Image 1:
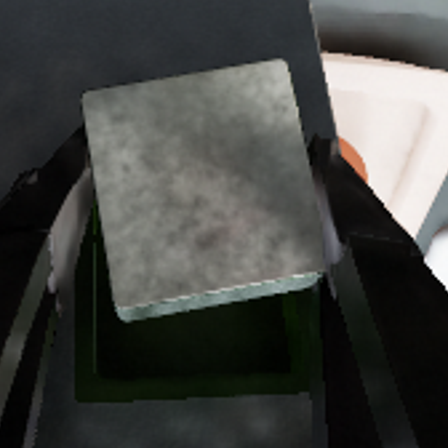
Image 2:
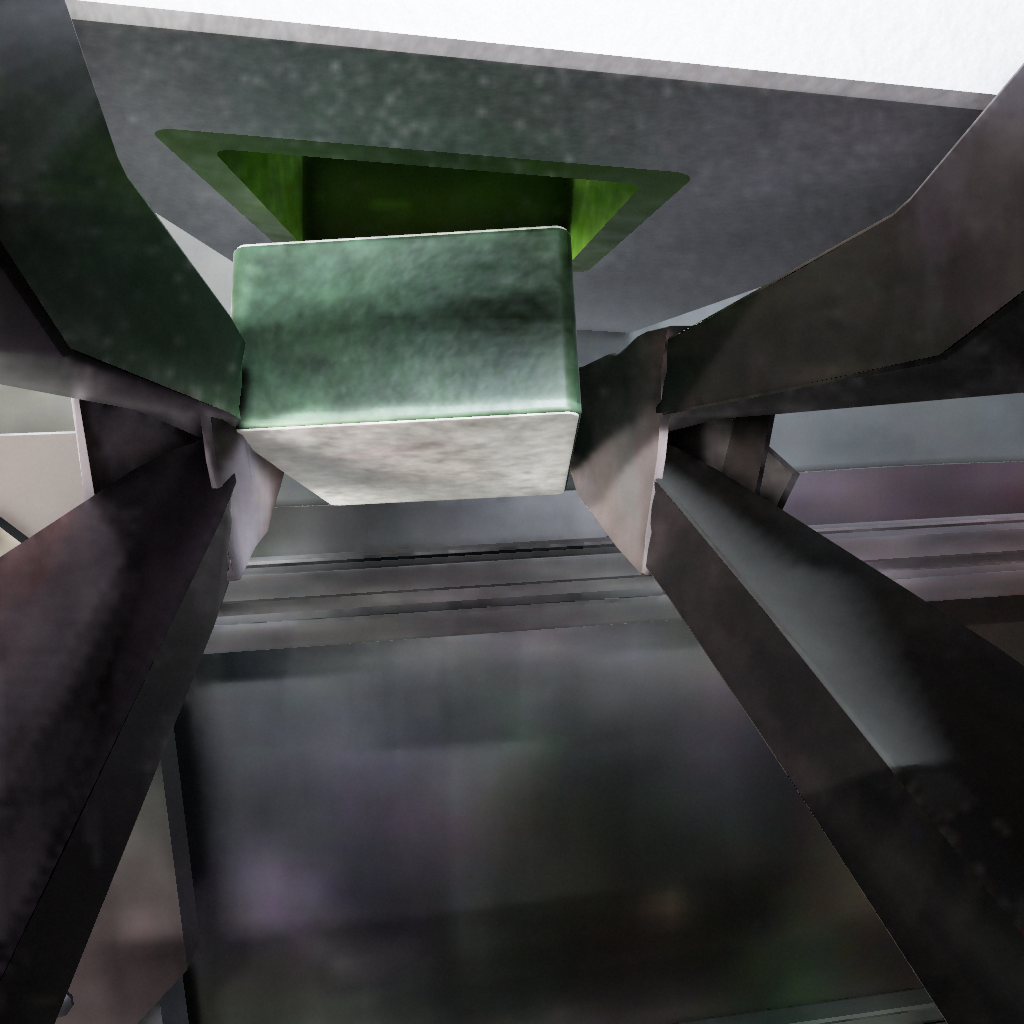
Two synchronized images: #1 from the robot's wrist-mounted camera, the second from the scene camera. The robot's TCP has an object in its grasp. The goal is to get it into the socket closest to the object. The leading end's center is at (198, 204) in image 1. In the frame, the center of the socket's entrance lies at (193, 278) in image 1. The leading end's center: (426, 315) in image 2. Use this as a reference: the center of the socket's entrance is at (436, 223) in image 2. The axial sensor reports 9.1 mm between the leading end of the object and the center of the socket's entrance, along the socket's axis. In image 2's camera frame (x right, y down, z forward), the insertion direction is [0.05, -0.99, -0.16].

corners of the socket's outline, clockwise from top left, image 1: (93, 195), (278, 190), (306, 372), (94, 381)
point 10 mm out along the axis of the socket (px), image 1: (197, 252)
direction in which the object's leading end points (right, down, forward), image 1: [-0.03, 0.28, 0.96]
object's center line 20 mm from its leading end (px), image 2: (429, 461)
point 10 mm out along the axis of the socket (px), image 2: (434, 313)
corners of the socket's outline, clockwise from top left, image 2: (210, 148), (642, 184), (566, 266), (304, 248)
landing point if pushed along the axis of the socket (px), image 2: (428, 243)
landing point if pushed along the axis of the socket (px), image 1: (195, 229)

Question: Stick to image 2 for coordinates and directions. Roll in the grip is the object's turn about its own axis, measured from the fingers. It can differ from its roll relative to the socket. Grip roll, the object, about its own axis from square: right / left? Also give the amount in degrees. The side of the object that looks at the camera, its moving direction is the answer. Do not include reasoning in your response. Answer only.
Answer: left, 14°

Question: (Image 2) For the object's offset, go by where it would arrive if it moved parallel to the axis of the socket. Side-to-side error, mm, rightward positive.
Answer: -0.9 mm

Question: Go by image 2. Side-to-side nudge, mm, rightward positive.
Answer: 0.9 mm

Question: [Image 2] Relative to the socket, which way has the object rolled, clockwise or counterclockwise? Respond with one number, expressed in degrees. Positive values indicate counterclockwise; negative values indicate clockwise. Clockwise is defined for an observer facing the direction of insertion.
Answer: +7

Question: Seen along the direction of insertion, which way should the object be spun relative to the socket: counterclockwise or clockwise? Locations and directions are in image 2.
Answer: It should be spun clockwise.

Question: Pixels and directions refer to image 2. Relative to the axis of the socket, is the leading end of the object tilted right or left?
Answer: left

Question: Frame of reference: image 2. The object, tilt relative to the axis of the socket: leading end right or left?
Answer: left

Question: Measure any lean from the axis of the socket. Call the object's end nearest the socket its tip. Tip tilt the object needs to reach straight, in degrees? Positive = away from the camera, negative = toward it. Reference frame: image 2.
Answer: -21°

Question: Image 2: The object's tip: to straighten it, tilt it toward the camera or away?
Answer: Toward, by 21°.

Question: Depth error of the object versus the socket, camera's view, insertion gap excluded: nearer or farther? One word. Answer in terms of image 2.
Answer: farther
